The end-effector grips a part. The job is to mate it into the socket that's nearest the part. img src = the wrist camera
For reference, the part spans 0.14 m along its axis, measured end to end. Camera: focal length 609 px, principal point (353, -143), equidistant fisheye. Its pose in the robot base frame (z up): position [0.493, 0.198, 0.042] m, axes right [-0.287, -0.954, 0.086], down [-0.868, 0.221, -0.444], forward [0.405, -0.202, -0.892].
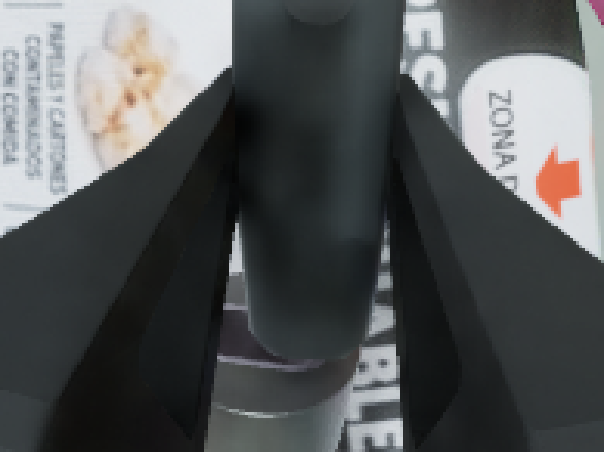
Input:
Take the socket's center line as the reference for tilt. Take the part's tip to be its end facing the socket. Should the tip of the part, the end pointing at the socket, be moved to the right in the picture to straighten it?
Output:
No
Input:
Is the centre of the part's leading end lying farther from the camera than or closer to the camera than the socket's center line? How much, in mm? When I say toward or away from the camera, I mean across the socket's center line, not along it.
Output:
closer, 6 mm
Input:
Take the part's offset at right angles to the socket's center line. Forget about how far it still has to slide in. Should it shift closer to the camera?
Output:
No
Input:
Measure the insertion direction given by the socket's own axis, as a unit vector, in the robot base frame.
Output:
[-0.78, 0.33, -0.54]
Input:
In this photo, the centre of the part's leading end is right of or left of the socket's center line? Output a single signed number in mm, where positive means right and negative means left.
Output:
+11
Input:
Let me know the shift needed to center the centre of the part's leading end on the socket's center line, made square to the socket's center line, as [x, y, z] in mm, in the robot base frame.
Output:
[7.1, 8.6, -5.1]
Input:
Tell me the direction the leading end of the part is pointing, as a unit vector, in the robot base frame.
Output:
[-0.81, 0.25, -0.53]
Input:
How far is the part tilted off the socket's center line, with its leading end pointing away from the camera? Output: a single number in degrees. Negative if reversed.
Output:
-0.4
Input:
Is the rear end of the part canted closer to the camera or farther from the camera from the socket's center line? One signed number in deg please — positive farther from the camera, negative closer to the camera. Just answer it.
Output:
+0.4
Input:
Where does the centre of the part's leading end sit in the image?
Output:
(309, 343)
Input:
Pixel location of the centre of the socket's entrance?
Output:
(261, 336)
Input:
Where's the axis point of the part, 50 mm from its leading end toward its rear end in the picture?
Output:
(314, 170)
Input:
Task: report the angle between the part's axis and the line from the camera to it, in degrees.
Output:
38.9 degrees
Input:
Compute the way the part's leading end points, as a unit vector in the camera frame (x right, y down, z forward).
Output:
[-0.05, 0.99, 0.09]
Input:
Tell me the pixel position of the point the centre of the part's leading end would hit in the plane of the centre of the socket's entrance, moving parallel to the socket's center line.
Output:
(306, 361)
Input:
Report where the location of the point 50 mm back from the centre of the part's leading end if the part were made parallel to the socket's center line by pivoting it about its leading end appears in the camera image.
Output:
(337, 173)
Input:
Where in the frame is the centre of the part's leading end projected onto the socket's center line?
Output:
(262, 319)
